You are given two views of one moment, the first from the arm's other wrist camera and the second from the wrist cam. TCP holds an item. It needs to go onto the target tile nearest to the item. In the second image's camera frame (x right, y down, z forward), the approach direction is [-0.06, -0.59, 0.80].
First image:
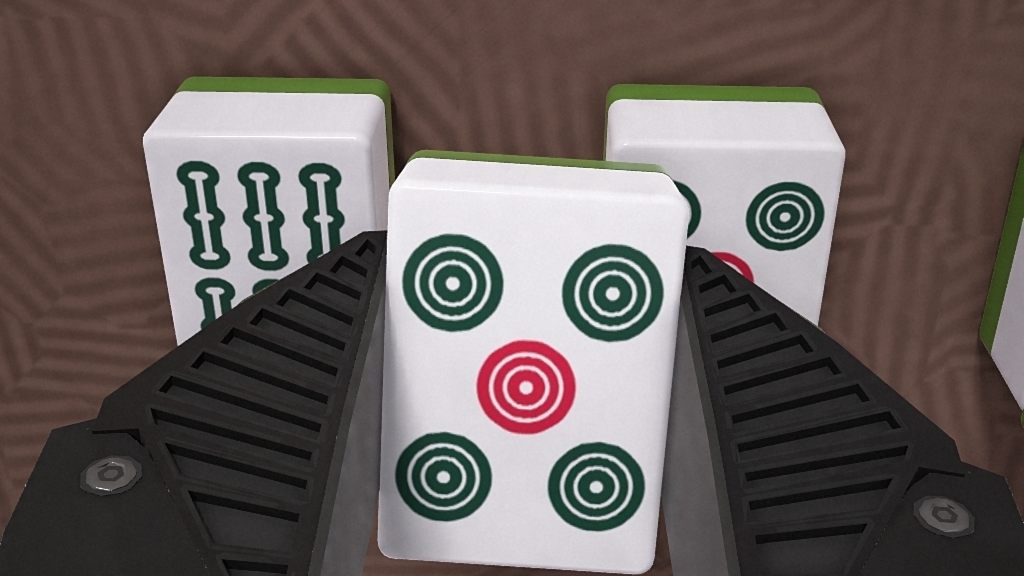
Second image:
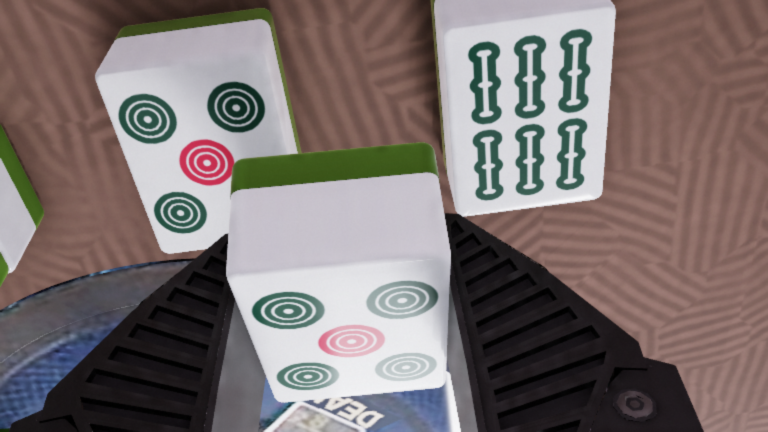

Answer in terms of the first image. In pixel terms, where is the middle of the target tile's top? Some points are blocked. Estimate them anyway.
(715, 284)
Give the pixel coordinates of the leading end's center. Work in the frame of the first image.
(528, 328)
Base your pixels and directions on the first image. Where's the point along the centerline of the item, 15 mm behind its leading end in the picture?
(527, 361)
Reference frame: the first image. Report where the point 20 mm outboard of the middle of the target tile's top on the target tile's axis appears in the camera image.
(731, 353)
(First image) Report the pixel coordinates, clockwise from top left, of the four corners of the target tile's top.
(612, 140), (850, 144), (806, 411), (598, 406)
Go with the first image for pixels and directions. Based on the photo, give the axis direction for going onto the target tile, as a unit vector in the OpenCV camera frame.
[0.04, -0.51, 0.86]
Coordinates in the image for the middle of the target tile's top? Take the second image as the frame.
(207, 163)
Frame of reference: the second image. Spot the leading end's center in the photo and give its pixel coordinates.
(344, 230)
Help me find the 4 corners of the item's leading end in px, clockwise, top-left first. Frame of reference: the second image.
(229, 155), (433, 137), (432, 288), (276, 302)
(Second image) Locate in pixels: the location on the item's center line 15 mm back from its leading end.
(348, 294)
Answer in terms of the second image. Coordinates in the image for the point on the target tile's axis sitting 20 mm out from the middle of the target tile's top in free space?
(194, 216)
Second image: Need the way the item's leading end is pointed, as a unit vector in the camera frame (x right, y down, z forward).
[-0.08, -0.79, 0.61]
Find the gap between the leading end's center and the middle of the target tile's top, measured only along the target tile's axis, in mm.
23
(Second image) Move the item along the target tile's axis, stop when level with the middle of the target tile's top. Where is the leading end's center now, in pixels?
(343, 167)
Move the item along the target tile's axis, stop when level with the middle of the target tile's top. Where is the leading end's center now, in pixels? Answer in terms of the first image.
(532, 249)
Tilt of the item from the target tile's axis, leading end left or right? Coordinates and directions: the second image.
Left
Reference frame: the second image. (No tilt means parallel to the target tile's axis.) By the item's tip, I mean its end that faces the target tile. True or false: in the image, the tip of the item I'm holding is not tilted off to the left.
False
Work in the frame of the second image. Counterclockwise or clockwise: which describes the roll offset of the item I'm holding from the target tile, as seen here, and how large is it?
Clockwise, 2.7°.
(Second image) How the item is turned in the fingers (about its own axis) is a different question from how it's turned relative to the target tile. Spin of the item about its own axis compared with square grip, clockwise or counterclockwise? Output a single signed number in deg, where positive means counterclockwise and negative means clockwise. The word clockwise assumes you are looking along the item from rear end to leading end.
-0.6
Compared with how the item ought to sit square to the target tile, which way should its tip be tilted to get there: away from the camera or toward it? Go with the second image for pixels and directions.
Away from the camera
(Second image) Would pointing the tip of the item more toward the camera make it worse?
Yes
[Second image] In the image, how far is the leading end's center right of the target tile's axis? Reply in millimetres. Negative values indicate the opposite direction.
+30
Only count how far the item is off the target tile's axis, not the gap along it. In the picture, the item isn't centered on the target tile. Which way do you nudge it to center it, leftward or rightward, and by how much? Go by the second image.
Leftward, 30 mm
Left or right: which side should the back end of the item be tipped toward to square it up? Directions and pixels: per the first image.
Left
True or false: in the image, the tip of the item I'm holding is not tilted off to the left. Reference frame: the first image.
False
